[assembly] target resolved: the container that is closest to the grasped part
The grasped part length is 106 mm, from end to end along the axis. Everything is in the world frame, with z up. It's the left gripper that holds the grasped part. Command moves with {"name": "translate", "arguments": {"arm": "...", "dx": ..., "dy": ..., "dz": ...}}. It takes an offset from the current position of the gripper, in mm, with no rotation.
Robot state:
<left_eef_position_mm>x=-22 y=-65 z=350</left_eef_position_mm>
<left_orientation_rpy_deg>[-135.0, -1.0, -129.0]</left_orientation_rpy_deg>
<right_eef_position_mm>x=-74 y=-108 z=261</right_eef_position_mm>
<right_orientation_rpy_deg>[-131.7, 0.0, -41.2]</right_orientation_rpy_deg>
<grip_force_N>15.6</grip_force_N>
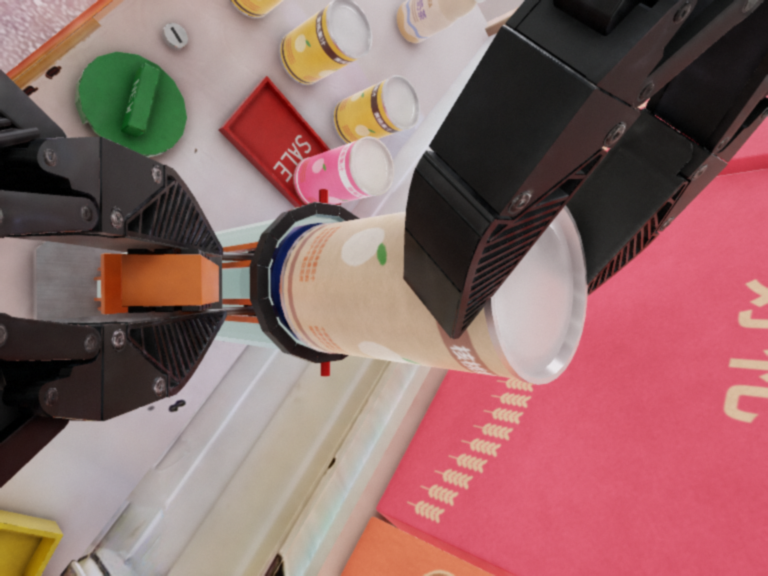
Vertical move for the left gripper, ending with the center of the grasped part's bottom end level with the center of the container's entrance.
{"name": "translate", "arguments": {"arm": "left", "dx": 0, "dy": 0, "dz": -10}}

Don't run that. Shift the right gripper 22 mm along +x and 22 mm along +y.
{"name": "translate", "arguments": {"arm": "right", "dx": 22, "dy": 22, "dz": 0}}
